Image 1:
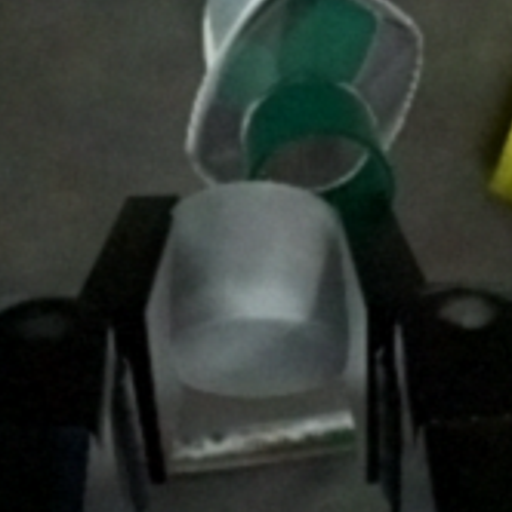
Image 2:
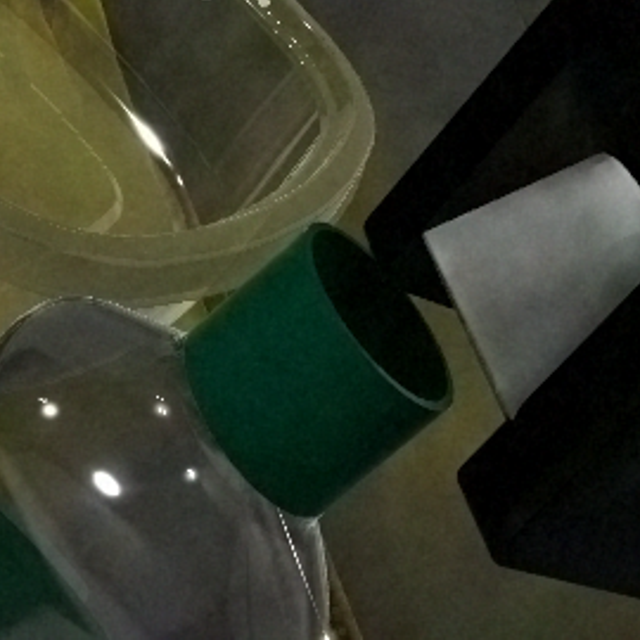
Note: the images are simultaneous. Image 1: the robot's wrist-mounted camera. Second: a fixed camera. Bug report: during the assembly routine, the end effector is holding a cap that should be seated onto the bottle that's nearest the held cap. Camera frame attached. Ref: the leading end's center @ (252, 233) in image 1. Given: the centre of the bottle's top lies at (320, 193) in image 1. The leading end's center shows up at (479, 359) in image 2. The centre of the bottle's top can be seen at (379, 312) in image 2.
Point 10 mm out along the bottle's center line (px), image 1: (328, 233)
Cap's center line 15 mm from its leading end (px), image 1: (257, 335)
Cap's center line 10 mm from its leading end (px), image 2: (581, 312)
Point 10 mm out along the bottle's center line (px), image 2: (456, 245)
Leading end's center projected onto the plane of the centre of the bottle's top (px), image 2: (426, 404)
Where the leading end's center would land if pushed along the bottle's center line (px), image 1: (251, 208)

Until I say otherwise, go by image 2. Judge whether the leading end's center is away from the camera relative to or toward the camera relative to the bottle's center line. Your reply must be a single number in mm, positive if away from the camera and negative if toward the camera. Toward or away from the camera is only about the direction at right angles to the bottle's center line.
-4.5

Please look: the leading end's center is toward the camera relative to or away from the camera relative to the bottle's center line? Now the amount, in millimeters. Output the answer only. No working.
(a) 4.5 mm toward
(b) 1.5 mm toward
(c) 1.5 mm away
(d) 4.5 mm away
a

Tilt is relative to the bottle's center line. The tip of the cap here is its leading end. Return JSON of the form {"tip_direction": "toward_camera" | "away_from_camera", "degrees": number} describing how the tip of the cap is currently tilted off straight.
{"tip_direction": "toward_camera", "degrees": 18}

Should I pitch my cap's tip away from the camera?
Yes.

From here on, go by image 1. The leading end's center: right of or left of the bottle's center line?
Left
